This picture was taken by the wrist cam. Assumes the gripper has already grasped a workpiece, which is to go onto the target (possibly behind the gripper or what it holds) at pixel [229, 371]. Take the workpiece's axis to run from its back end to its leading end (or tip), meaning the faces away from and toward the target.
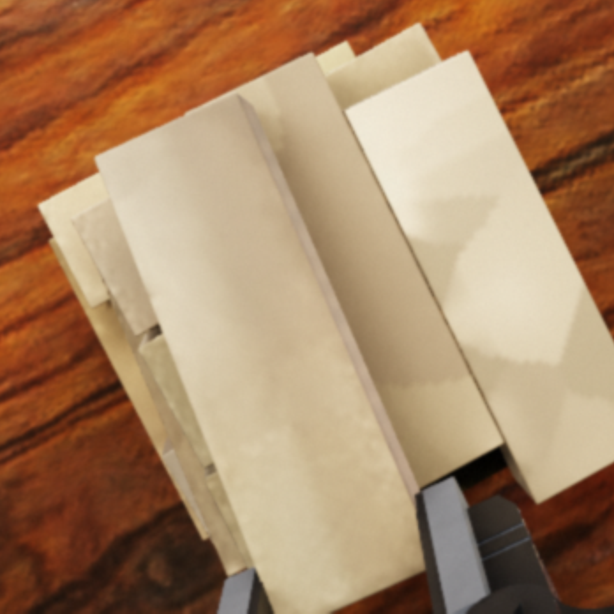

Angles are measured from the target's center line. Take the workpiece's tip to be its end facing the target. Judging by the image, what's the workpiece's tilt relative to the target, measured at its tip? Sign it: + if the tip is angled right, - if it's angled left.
10.9°
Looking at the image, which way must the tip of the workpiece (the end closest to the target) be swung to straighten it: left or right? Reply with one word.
left
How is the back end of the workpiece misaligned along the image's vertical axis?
Tilted up
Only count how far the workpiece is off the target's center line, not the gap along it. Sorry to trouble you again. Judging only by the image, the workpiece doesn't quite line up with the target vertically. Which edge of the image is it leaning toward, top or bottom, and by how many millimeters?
Top, 9.0 mm
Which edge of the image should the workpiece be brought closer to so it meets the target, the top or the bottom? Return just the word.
bottom
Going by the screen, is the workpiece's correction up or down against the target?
The correction is down on the screen.
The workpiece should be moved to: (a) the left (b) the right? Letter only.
a
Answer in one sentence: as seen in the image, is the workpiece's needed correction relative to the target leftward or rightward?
Its needed correction is leftward.
